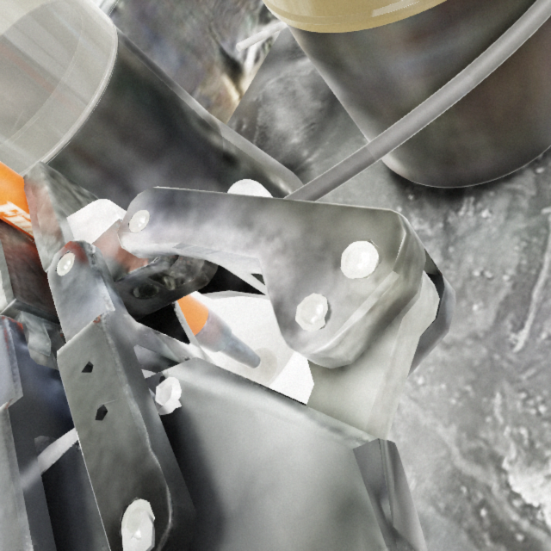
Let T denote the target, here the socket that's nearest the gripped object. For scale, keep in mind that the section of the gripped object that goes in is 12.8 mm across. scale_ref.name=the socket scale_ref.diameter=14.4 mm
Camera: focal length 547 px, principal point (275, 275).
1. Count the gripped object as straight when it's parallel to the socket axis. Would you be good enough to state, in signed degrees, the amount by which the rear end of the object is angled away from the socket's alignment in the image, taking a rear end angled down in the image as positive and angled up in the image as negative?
-4°

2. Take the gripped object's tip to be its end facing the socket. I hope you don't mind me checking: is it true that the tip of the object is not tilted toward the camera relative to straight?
No
